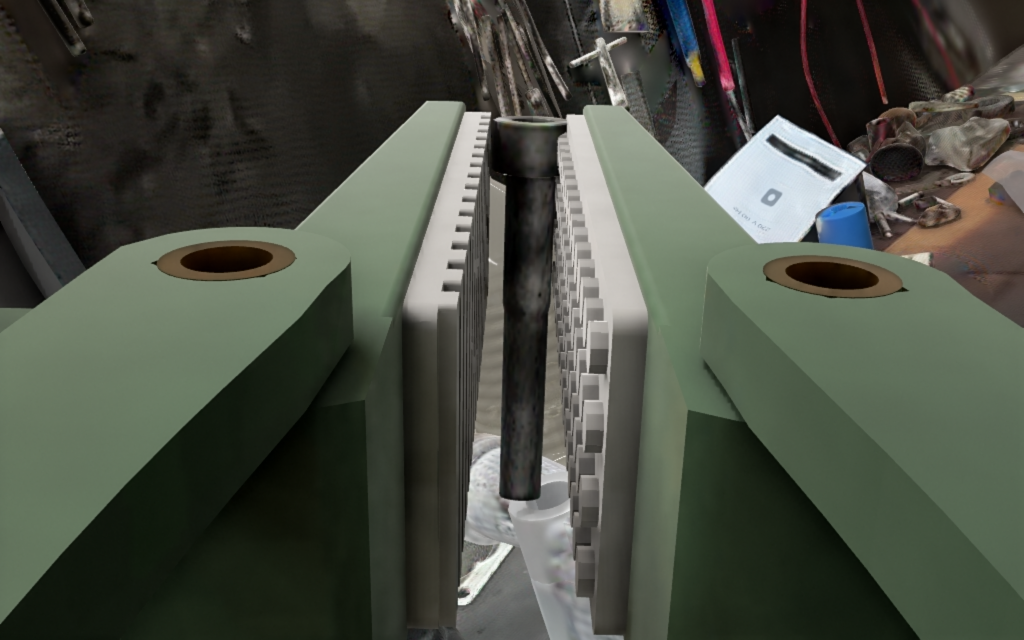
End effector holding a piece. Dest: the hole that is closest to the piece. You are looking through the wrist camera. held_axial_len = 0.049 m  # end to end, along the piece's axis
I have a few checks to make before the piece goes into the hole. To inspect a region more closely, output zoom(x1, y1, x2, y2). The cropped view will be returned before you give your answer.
zoom(260, 300, 600, 640)
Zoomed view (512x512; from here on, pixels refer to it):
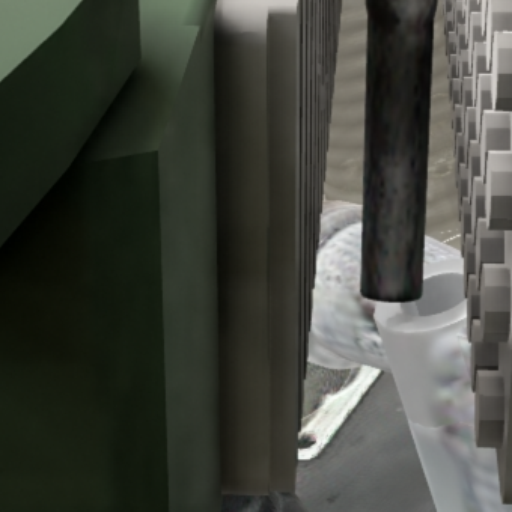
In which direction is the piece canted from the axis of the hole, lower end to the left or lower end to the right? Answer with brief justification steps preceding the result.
Lower end at [391, 297]
20 mm back along its center line: [398, 84]
If it were straight, that would be at [321, 94]
The difference has a component of 76.5 px to the right
At about 12.15 px/mm, that's 76.5 / 12.15 = 6.3 mm
Its top leans asin(6.3 / 20) = 18° that way, so its lower end points to the left
So: Left
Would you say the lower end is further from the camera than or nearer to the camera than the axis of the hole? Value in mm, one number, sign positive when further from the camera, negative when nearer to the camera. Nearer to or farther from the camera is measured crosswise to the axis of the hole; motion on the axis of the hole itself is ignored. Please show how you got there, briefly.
Lower end at [391, 297], hole at [435, 292]
Gap along the axis ≈ 2.3 mm
Pushed straight in, it lands at [398, 319]
Its miss has a component of 12.8 px nearer to the camera
Scale that way ≈ 5.72 px/mm
Offset = 12.8 / 5.72 = 2.2 mm
So: -2.2
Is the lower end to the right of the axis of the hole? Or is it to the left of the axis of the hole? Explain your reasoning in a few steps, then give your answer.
Lower end at [391, 297], hole at [435, 292]
Gap along the axis ≈ 2.3 mm
Pushed straight in, it lands at [398, 319]
Its miss has a component of 43.5 px to the left
Scale that way ≈ 11.38 px/mm
Offset = 43.5 / 11.38 = 3.8 mm
So: Left
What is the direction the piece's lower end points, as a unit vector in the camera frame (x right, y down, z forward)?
[-0.03, 0.94, 0.35]
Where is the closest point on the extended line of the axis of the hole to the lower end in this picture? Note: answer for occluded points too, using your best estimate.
[428, 271]
